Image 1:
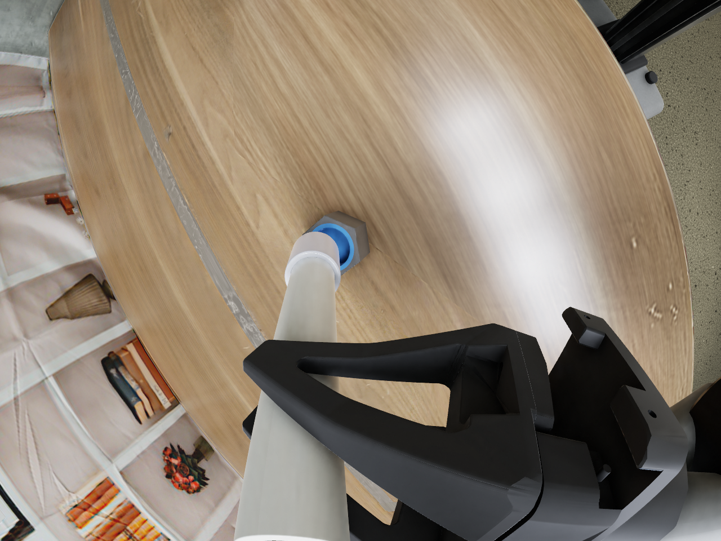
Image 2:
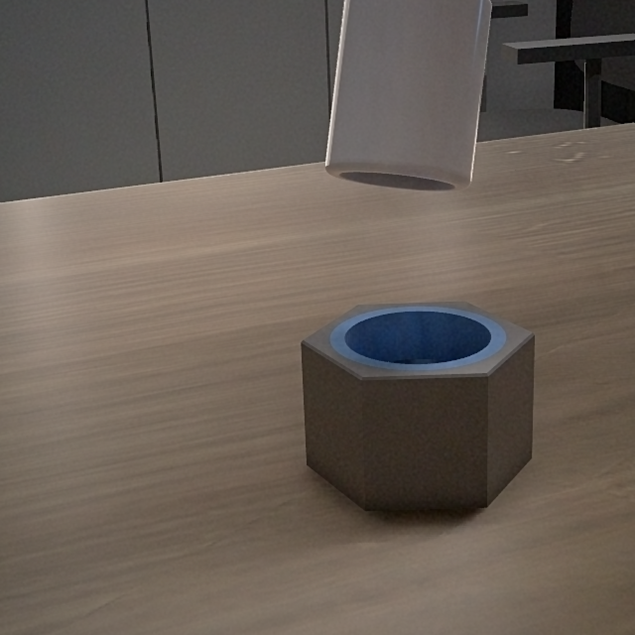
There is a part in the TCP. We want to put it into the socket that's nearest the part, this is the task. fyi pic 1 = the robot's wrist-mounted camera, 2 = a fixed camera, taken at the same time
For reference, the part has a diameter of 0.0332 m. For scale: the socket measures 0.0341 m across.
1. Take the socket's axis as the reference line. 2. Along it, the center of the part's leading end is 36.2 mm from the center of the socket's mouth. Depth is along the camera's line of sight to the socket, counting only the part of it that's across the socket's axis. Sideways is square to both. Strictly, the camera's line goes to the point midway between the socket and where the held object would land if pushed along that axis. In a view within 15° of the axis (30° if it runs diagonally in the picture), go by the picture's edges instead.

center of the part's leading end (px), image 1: (315, 253)
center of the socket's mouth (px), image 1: (330, 248)
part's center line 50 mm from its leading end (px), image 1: (311, 283)
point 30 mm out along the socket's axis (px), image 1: (315, 257)
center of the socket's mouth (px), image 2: (417, 336)
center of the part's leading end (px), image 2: (397, 181)
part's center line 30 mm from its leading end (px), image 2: (412, 49)
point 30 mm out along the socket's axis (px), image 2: (416, 211)
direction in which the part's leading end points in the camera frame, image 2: [-0.11, 0.99, 0.00]
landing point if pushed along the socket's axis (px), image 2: (399, 331)
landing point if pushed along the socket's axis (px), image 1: (333, 242)
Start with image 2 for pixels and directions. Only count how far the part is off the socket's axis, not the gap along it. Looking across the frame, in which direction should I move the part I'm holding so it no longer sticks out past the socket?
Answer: To the right.
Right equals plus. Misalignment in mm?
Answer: -4 mm
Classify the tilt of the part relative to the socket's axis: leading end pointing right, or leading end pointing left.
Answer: left
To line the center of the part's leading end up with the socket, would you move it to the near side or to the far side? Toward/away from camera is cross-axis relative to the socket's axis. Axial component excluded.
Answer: near side
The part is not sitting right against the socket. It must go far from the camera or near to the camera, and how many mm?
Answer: Near to the camera, by 4 mm.
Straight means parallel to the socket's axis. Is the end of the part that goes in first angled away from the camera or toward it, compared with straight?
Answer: toward
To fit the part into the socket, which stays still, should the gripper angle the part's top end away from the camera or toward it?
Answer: Angle the top end 21 degrees toward the camera.
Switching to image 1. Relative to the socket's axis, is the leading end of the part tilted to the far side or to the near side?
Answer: far side
